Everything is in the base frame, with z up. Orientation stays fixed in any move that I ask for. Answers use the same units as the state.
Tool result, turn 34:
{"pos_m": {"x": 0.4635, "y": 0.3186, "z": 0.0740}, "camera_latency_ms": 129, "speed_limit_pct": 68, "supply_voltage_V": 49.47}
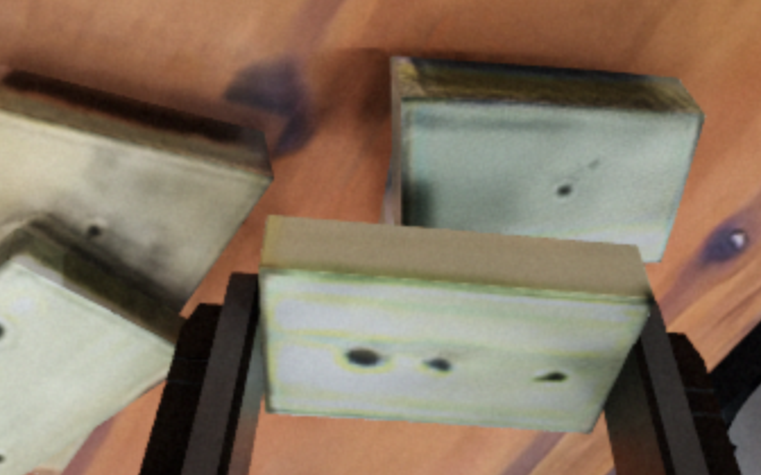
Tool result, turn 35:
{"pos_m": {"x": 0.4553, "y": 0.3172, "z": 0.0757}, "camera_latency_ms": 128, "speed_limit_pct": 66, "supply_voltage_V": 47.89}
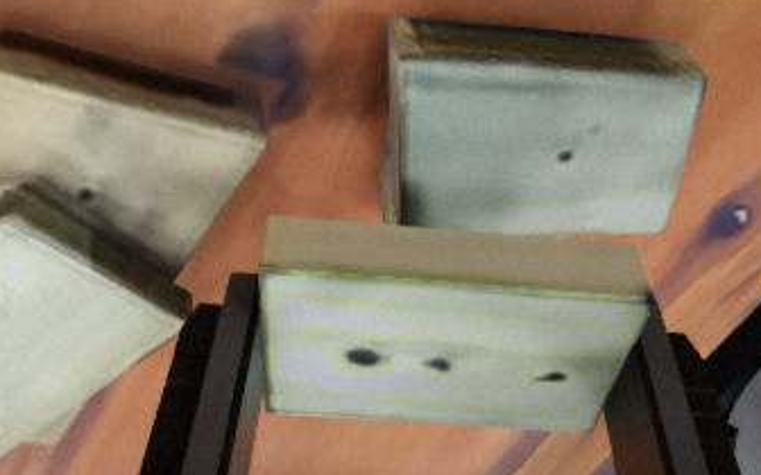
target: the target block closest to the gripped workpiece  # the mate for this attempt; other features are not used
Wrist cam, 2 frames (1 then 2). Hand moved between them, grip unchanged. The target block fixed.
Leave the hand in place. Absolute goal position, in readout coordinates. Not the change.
{"x": 0.4553, "y": 0.3172, "z": 0.0757}
